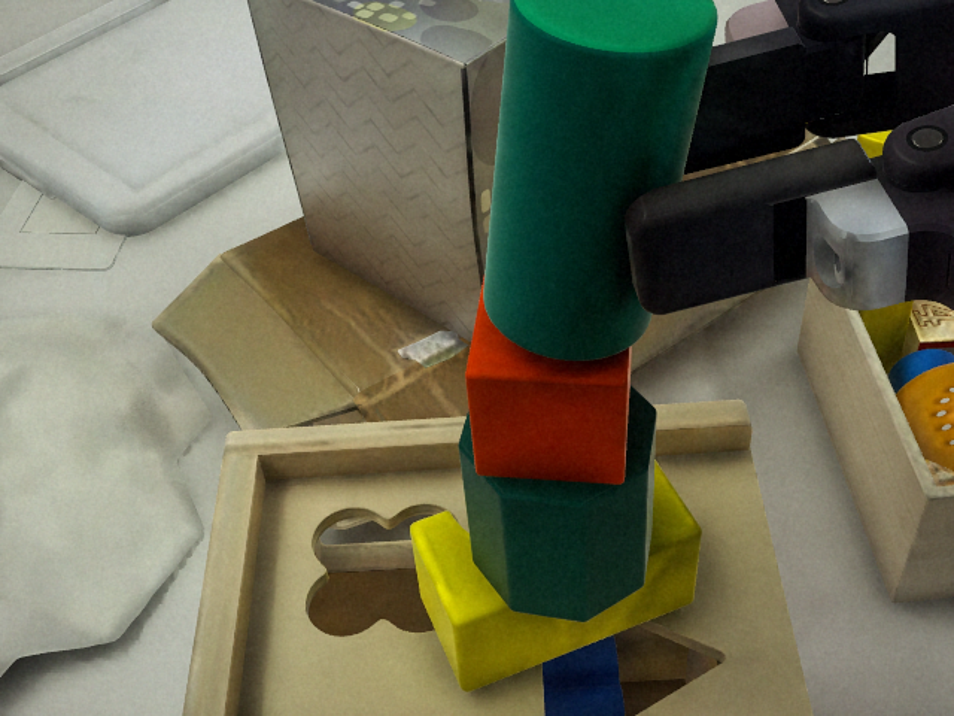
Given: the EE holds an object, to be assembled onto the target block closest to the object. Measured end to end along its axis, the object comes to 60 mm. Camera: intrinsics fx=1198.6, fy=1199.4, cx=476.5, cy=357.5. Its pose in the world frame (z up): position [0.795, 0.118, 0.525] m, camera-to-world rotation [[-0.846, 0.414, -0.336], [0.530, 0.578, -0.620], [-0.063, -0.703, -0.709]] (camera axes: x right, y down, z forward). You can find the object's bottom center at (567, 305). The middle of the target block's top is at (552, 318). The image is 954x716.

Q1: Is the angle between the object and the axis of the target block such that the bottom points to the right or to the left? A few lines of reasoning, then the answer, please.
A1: Bottom at (567, 305)
50 mm back along its center line: (603, 59)
If it were straight, that would be at (564, 62)
The difference has a component of 40.1 px to the right
At about 6.61 px/mm, that's 40.1 / 6.61 = 6.1 mm
Its upper end leans asin(6.1 / 50) = 7° that way, so its bottom points to the left
Answer: Left
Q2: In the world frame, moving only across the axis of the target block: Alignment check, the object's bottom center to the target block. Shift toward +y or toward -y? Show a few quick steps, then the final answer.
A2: Move to the right ≈ -2.7 mm, along [-0.83, 0.56, 0.00]
Move away from the viewer ≈ -0.6 mm, along [-0.56, -0.83, 0.00]
y: -2.7 × 0.56 + -0.6 × -0.83 = -1.0 mm
Answer: -y
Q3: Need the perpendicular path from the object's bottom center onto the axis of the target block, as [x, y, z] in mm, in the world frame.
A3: [2.6, -1.0, 0.0]
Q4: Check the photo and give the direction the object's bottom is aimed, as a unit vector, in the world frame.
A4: [0.11, -0.05, -0.99]
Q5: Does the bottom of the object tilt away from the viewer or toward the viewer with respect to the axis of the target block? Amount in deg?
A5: Toward, 1 deg
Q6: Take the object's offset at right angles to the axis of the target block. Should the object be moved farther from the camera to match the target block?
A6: No
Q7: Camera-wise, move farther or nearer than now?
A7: Nearer
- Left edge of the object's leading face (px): (482, 299)
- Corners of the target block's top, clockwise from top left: (484, 262), (634, 267), (628, 382), (463, 374)
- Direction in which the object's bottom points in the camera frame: [-0.06, 0.72, 0.70]
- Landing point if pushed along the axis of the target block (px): (567, 316)
